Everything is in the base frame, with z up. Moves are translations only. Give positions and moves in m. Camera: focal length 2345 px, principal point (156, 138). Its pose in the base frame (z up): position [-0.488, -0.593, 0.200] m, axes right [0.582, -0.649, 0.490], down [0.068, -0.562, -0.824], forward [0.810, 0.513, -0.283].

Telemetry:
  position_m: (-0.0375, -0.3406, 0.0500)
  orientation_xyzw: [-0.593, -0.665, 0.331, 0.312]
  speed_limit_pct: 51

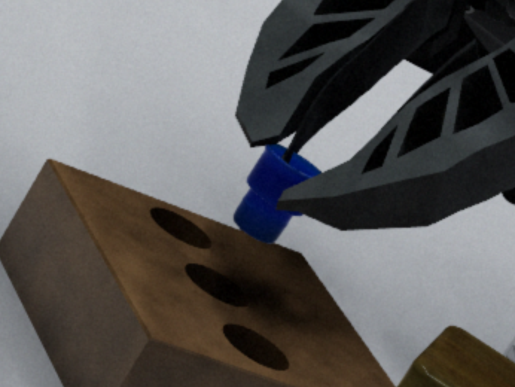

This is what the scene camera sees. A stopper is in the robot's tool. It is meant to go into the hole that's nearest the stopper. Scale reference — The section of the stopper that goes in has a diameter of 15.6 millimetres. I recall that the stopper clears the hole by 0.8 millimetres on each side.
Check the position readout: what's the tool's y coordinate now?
-0.3406
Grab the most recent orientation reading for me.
[-0.593, -0.665, 0.331, 0.312]
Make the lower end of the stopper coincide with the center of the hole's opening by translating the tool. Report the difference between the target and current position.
(-0.0010, -0.0001, -0.0152)
